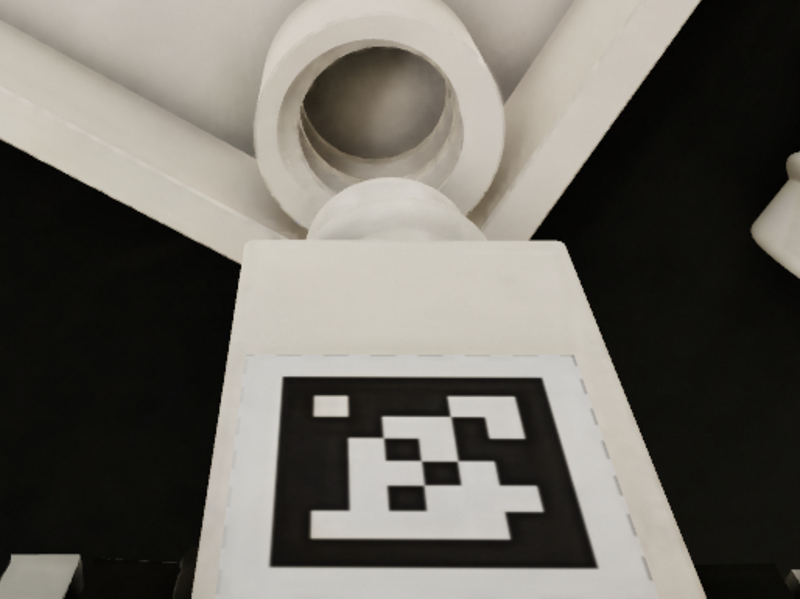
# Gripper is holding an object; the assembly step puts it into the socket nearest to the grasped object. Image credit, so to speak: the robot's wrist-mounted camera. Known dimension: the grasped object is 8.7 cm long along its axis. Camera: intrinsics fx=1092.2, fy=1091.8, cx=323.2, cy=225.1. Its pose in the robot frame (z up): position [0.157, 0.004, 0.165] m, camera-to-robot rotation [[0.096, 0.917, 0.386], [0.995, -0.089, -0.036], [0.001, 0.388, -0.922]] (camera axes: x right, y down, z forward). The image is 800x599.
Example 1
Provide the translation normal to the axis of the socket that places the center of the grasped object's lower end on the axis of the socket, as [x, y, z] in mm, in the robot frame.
[-10.7, -0.4, 0.0]

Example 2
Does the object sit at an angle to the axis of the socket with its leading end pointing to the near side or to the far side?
near side

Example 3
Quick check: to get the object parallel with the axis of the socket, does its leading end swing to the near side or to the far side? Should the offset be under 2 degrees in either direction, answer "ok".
far side

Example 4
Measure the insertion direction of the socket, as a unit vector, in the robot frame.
[0.00, 0.00, -1.00]

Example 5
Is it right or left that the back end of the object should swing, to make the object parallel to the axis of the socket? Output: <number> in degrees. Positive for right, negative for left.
+1

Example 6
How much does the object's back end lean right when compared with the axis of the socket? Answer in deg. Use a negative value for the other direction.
-1

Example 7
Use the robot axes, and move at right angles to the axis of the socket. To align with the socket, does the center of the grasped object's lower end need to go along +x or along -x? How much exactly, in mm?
-x, 10.7 mm

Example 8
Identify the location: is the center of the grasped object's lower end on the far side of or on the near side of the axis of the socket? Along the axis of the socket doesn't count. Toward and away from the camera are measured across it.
far side

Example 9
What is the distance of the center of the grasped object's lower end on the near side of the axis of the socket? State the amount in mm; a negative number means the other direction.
-10.7

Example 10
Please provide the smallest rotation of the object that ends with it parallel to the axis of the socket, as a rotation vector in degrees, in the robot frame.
[-1, -4, 0]

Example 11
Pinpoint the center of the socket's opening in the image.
(372, 130)

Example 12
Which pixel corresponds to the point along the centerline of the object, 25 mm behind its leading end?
(399, 367)

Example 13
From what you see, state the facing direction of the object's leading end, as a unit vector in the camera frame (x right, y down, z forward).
[0.01, -0.46, 0.89]

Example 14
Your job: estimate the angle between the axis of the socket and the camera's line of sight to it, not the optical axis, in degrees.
18 degrees

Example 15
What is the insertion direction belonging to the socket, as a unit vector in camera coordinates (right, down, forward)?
[0.00, -0.39, 0.92]

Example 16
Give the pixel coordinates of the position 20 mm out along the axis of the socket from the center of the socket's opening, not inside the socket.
(380, 185)

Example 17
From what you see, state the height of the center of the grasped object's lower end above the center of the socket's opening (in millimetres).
13.4 mm

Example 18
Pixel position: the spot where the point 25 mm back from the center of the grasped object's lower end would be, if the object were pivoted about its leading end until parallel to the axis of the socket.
(401, 351)

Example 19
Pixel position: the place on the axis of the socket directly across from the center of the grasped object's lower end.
(377, 165)

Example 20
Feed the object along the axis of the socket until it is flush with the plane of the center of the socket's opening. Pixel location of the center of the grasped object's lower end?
(382, 207)
